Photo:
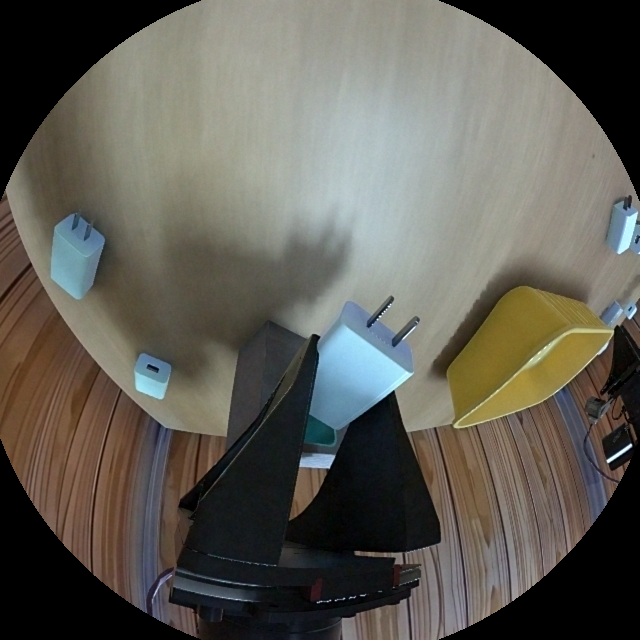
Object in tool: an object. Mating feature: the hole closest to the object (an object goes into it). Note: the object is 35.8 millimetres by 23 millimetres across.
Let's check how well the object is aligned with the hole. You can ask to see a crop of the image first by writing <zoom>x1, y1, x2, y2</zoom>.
<zoom>170, 210, 490, 530</zoom>
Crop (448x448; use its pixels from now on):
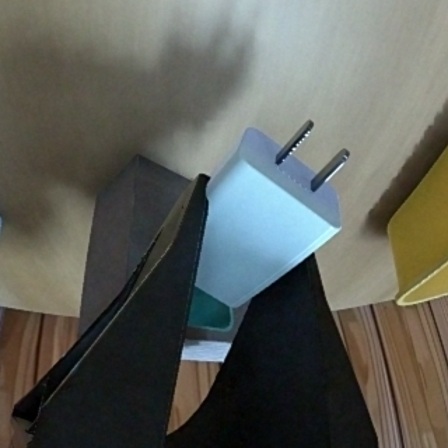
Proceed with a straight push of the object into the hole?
No. Tilt the object's back end 10° toward the bottom of the picture and 4° to the far side, pivoting on its leading end. Turn it 27° counterclockwise, as seen from its back end. Move the object 8.8 mm toward the bottom of the picture and 12.9 mm to the far side. Then slide it straight in.
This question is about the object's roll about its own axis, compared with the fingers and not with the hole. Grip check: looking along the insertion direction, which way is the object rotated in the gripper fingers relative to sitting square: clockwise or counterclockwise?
Clockwise
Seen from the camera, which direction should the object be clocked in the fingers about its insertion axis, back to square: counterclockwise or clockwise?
counterclockwise
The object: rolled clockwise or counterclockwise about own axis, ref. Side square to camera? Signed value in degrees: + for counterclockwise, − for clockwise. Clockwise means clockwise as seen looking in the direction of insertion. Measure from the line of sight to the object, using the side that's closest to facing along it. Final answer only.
19
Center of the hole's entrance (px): (194, 293)
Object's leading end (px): (204, 263)
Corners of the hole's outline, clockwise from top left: (153, 251), (226, 273), (231, 329), (152, 317)
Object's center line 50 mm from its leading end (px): (300, 169)
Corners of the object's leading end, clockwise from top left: (174, 216), (249, 266), (238, 312), (150, 257)
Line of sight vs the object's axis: 46°
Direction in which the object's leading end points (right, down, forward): [-0.53, 0.69, 0.50]
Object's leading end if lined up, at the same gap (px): (236, 273)
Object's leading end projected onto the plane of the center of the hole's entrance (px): (164, 284)
